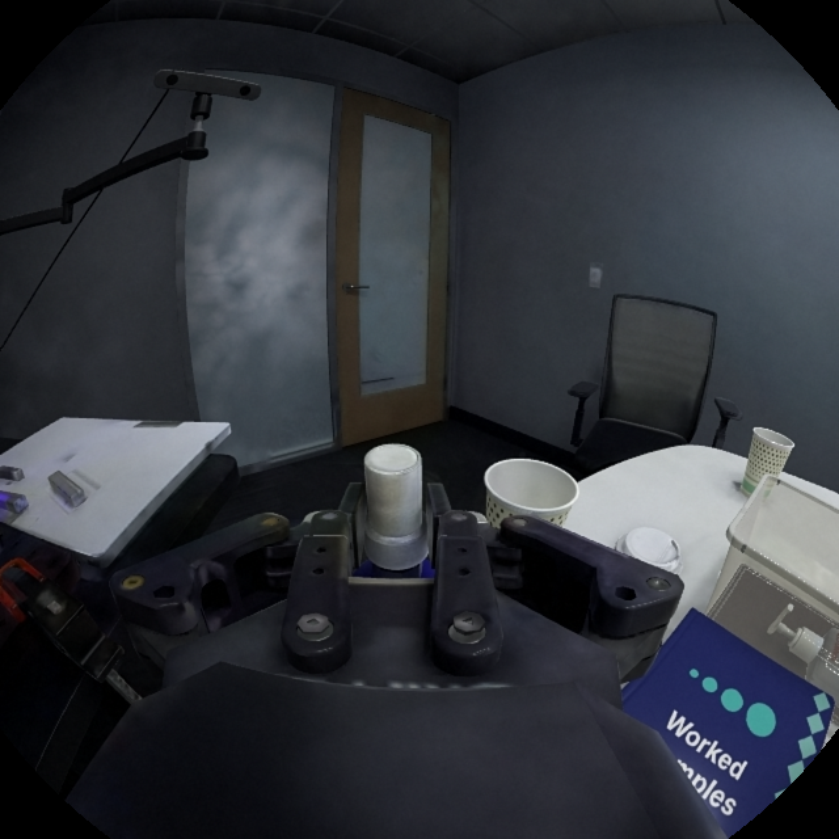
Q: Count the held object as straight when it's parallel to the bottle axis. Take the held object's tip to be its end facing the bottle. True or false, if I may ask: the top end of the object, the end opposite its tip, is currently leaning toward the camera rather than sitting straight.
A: True
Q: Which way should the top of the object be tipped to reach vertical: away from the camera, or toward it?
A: away
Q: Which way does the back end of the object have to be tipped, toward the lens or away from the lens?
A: Away from the lens
